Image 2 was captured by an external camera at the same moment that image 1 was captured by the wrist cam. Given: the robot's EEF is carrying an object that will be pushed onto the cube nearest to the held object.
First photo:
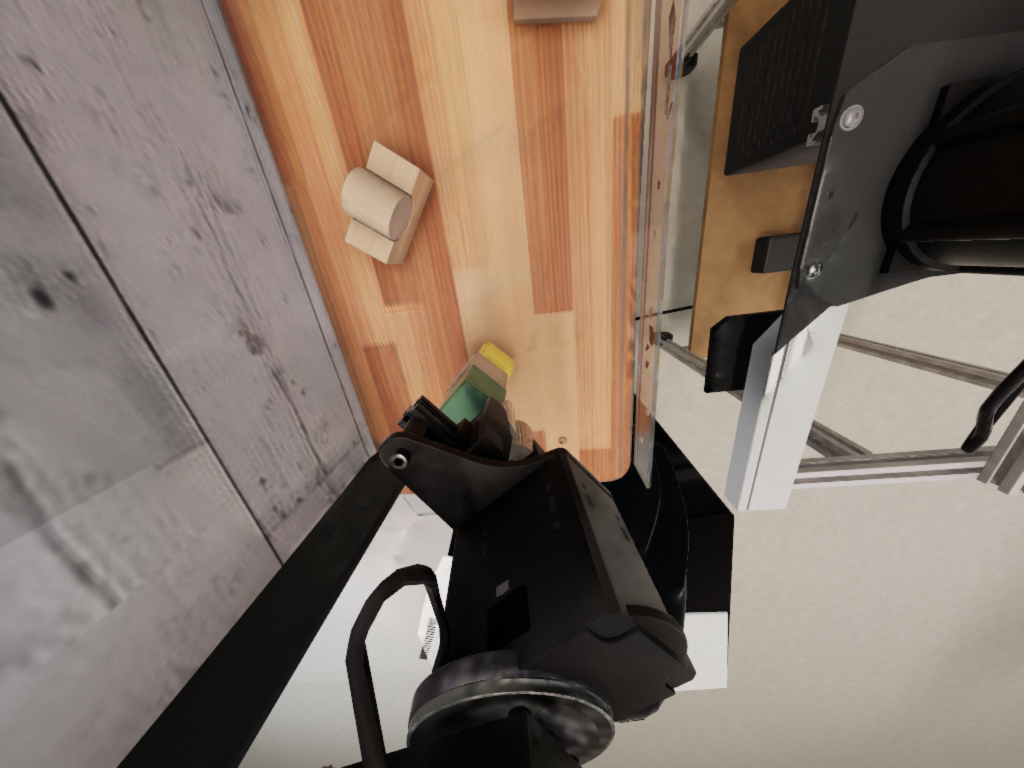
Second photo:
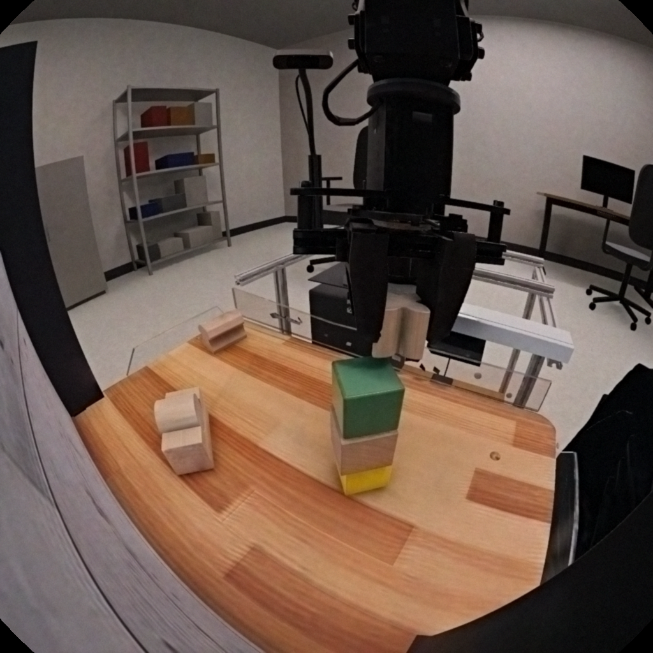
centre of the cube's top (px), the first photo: (469, 412)
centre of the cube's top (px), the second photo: (366, 373)
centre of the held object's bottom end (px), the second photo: (395, 346)
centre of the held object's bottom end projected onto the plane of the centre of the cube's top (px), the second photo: (394, 357)
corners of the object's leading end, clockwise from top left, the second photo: (370, 334), (416, 336), (424, 360), (372, 358)
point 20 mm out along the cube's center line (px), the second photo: (368, 337)

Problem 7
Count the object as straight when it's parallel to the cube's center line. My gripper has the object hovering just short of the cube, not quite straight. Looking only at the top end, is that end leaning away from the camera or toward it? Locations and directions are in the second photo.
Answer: Away from the camera.

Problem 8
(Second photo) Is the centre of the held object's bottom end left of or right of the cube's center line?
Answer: right

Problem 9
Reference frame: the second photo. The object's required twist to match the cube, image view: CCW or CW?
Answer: CCW
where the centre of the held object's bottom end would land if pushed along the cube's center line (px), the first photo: (503, 419)
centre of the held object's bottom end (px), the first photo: (502, 425)

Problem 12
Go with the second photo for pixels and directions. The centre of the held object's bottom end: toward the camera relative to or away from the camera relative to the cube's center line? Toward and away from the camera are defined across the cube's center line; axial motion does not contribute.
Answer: away

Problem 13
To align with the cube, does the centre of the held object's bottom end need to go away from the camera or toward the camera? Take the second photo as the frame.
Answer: toward
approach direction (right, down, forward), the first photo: [0.04, -0.39, 0.92]
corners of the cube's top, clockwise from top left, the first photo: (464, 379), (504, 410), (474, 442), (435, 414)
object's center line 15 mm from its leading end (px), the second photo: (399, 319)

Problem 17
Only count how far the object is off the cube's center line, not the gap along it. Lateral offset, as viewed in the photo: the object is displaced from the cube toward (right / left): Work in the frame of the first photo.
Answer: Right

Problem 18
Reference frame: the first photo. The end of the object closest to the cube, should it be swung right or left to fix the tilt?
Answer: It should be swung right.

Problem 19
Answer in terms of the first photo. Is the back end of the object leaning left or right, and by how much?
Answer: Right, 3°
